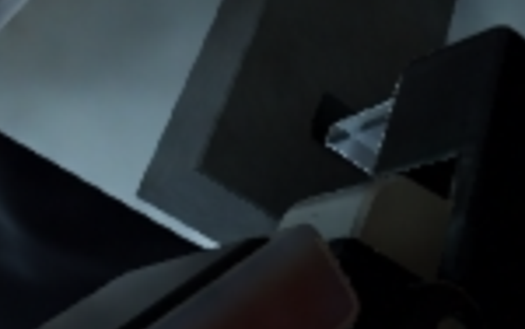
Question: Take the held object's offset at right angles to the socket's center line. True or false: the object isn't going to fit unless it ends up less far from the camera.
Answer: False

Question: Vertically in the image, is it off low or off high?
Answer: Low
